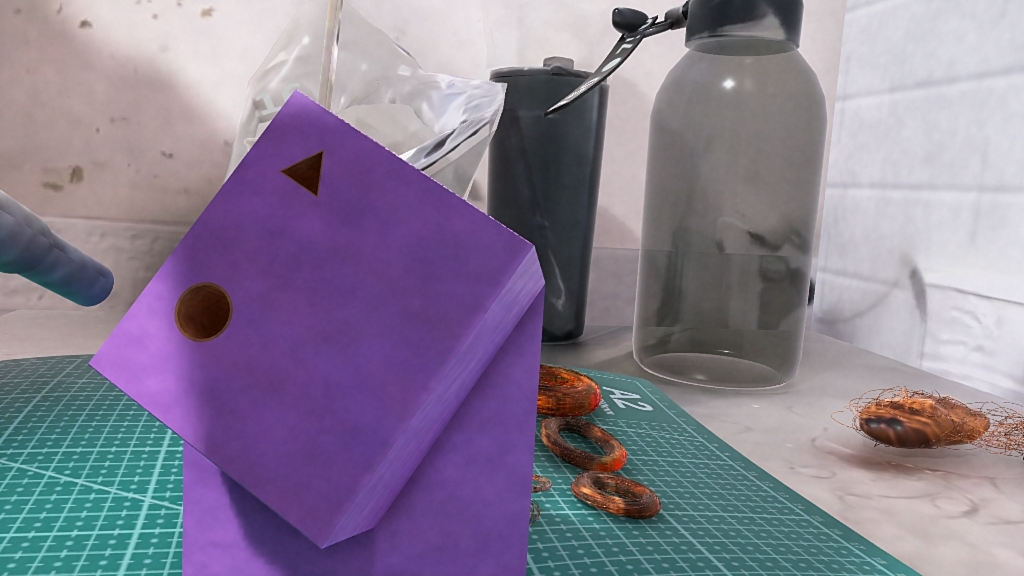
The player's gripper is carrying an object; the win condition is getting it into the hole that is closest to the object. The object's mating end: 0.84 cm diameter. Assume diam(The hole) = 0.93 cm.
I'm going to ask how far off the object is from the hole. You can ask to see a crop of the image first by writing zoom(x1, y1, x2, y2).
zoom(0, 50, 380, 430)
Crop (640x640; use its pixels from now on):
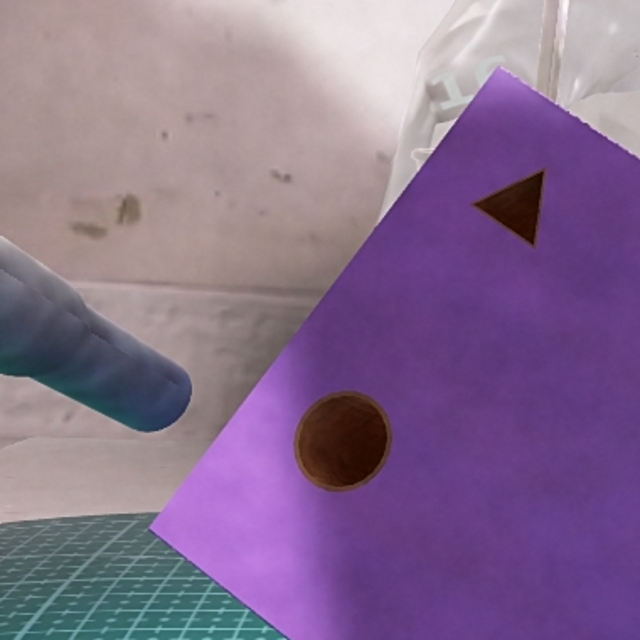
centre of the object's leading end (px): (161, 399)
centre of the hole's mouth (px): (342, 441)
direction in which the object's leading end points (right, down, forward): [0.06, 0.32, 0.95]
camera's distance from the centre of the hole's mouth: 14.6 cm
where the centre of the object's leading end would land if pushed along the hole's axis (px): (303, 443)
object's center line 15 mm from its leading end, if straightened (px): (37, 361)
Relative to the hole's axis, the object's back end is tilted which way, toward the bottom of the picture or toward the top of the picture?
up
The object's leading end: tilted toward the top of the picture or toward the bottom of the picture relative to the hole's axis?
down
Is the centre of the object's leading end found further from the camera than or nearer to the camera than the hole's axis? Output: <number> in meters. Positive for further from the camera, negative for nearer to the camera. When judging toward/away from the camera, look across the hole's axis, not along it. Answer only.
+0.0039
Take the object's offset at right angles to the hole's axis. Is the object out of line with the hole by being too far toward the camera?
No
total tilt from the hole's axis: 8°
